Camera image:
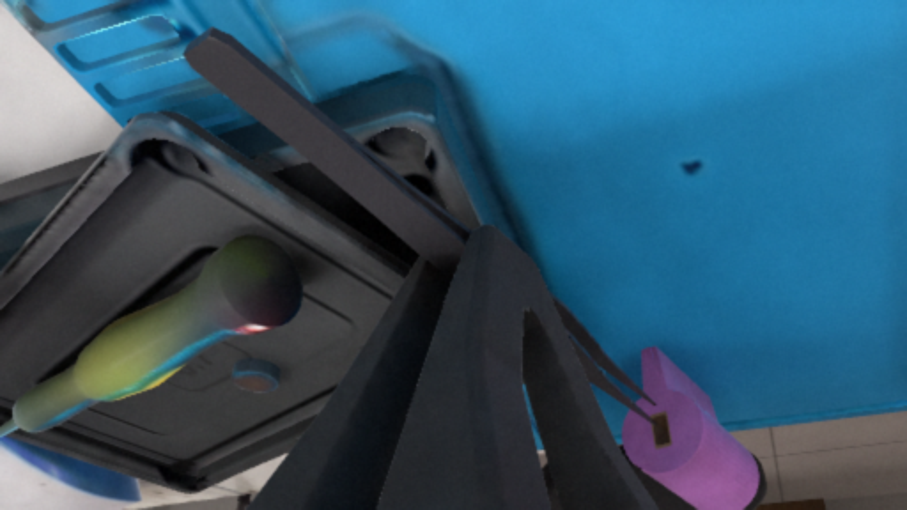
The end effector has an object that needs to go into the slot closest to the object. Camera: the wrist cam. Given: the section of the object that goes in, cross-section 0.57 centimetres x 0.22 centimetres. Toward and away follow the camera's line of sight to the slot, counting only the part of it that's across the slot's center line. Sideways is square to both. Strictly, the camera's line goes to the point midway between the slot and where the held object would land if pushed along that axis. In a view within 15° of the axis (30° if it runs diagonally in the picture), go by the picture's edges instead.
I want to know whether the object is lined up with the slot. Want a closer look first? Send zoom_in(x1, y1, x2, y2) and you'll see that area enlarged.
zoom_in(550, 330, 730, 510)
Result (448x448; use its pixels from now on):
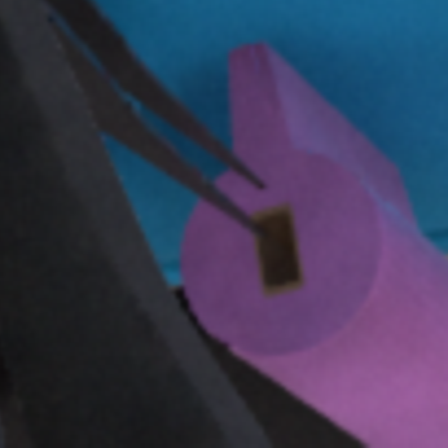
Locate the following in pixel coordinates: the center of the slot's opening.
(277, 249)
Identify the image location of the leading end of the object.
(263, 211)
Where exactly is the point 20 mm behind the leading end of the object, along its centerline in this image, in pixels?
(160, 129)
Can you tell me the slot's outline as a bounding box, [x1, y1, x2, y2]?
[254, 210, 300, 289]
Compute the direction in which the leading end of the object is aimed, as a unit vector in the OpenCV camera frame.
[0.61, 0.49, 0.62]
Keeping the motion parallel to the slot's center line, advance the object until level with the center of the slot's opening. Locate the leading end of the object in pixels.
(275, 221)
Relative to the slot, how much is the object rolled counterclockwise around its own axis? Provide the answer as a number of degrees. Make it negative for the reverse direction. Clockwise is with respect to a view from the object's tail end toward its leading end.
-8
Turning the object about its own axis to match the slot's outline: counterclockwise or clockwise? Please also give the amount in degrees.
8 degrees counterclockwise
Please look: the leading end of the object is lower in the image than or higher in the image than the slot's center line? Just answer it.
higher
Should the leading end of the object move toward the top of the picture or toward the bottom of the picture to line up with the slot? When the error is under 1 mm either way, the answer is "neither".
down
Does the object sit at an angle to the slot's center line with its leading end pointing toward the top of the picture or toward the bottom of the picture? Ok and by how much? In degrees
0 degrees
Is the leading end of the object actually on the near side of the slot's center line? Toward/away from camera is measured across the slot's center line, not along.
no
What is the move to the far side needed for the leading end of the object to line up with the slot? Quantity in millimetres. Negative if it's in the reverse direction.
-1.9
